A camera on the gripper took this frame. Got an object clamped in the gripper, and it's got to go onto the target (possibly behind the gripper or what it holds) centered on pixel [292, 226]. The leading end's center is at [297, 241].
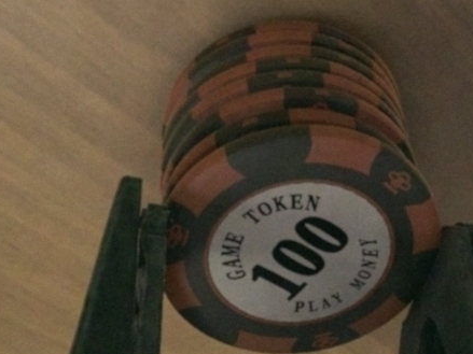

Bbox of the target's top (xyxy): [160, 121, 421, 314]
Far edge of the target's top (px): [305, 313]
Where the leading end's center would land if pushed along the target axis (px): [290, 195]

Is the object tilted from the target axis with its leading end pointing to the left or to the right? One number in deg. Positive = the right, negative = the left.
-1

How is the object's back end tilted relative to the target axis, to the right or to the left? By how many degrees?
Right, 1 degree

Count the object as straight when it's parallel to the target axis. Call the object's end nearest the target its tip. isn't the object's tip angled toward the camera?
no

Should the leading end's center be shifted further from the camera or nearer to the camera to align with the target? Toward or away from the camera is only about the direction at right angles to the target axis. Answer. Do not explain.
Further

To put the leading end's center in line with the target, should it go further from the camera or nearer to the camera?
Further
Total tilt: 4 degrees
